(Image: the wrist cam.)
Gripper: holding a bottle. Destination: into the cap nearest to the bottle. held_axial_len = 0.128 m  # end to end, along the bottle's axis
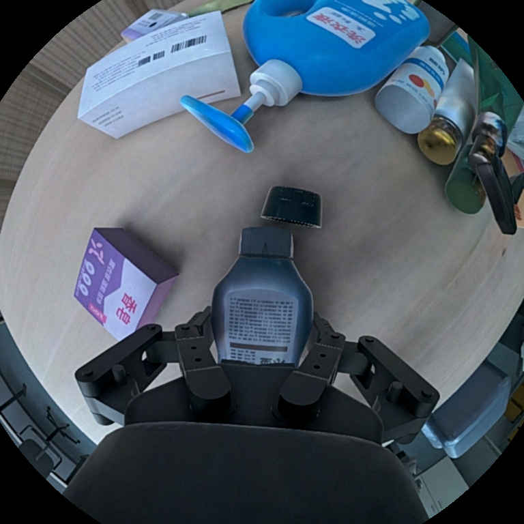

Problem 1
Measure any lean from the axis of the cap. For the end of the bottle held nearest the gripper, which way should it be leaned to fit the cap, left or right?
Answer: left

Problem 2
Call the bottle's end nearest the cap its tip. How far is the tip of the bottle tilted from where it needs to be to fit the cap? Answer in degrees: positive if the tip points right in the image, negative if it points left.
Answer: -6.6°

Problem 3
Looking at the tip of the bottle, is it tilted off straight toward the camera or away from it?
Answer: Away
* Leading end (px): (267, 232)
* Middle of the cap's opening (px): (290, 221)
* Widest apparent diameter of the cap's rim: 53 px
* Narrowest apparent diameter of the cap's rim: 3 px
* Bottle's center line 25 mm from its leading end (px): (264, 270)
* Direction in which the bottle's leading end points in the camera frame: [0.06, -1.00, 0.05]
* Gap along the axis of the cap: 9.2 mm
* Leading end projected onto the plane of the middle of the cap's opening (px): (269, 218)
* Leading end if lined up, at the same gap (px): (288, 235)
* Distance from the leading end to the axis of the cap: 14.1 mm
